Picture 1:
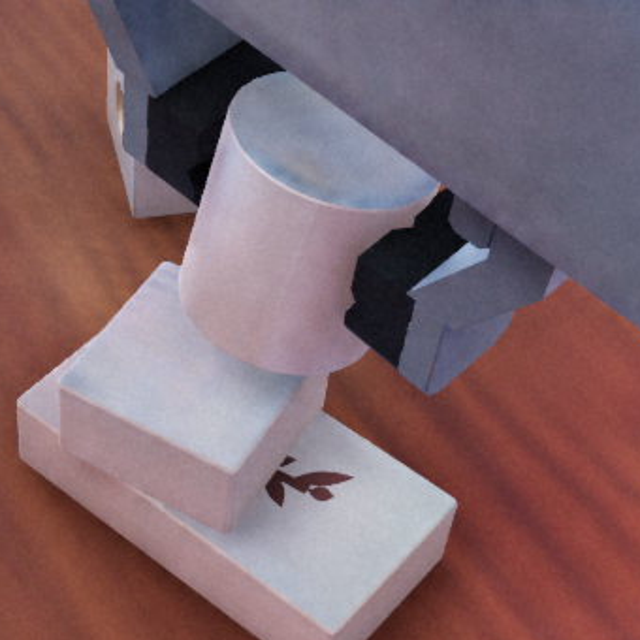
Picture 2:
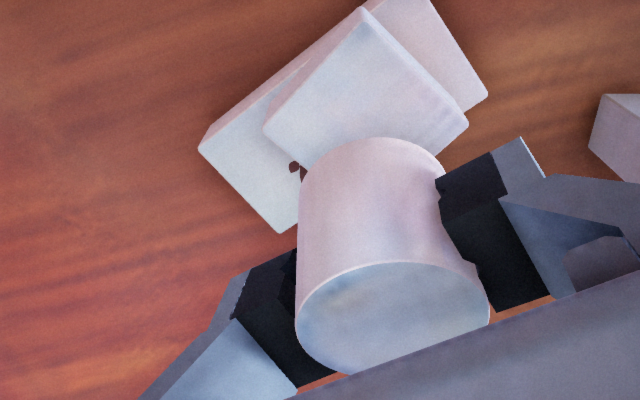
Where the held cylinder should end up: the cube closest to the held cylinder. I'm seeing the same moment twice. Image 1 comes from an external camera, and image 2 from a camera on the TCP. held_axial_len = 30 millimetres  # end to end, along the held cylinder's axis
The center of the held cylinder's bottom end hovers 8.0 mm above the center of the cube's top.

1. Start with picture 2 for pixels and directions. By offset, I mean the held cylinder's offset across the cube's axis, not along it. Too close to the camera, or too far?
Too far.
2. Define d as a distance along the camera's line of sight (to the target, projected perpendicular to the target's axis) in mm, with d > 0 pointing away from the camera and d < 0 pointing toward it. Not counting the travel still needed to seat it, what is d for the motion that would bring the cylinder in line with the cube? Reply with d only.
-11.6
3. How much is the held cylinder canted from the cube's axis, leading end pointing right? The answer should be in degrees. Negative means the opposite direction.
0
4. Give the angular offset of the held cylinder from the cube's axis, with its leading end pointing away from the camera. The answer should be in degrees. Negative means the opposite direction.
-11
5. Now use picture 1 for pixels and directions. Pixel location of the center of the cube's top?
[198, 359]
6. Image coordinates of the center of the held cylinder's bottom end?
[277, 302]
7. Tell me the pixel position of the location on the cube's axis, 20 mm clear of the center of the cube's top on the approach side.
[205, 261]
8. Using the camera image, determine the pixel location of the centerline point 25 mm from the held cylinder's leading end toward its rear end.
[327, 165]
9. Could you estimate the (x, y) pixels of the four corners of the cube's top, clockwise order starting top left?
[164, 256], [338, 337], [235, 475], [53, 382]
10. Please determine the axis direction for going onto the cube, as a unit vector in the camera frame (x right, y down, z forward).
[-0.03, 0.67, 0.75]
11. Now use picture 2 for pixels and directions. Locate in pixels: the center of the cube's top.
[364, 128]
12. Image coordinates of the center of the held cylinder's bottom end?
[373, 199]
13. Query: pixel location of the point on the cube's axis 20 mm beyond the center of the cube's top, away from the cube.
[370, 173]
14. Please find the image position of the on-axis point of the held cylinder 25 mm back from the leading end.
[388, 302]
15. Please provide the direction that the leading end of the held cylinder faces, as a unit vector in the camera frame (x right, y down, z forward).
[-0.01, -0.65, 0.76]
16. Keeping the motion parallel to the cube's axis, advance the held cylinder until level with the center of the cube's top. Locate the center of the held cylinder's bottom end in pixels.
[370, 180]
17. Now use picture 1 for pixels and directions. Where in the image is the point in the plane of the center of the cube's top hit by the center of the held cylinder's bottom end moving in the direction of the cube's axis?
[272, 340]
